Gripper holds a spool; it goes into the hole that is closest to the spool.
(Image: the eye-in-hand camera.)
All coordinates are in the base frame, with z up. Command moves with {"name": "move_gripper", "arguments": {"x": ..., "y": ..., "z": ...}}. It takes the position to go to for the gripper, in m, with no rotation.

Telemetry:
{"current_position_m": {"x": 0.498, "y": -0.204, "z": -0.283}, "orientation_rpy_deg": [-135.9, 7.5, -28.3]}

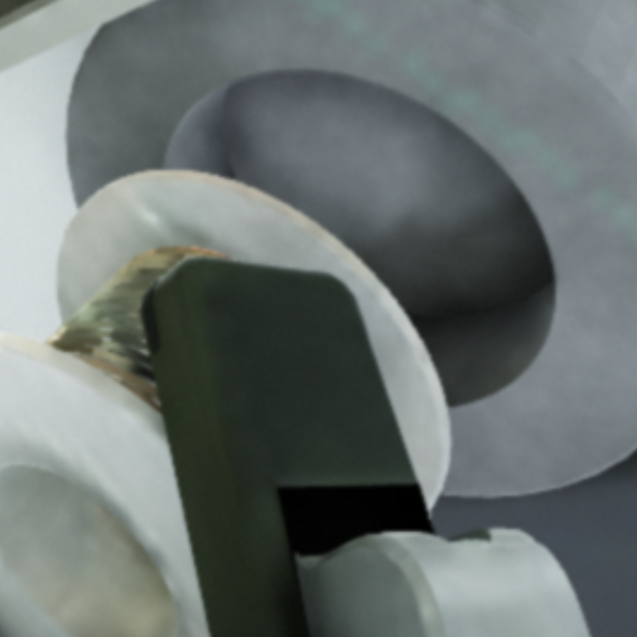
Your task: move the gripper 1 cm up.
{"name": "move_gripper", "arguments": {"x": 0.498, "y": -0.204, "z": -0.273}}
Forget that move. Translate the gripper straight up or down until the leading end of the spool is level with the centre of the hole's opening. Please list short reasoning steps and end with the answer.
Now at {"x": 0.498, "y": -0.204, "z": -0.283}
Move by {"x": 0.000, "y": 0.000, "z": -0.020}
x: 0.498 + 0.000 = 0.498
y: -0.204 + 0.000 = -0.204
z: -0.283 - 0.020 = -0.303
Final answer: {"name": "move_gripper", "arguments": {"x": 0.498, "y": -0.204, "z": -0.303}}
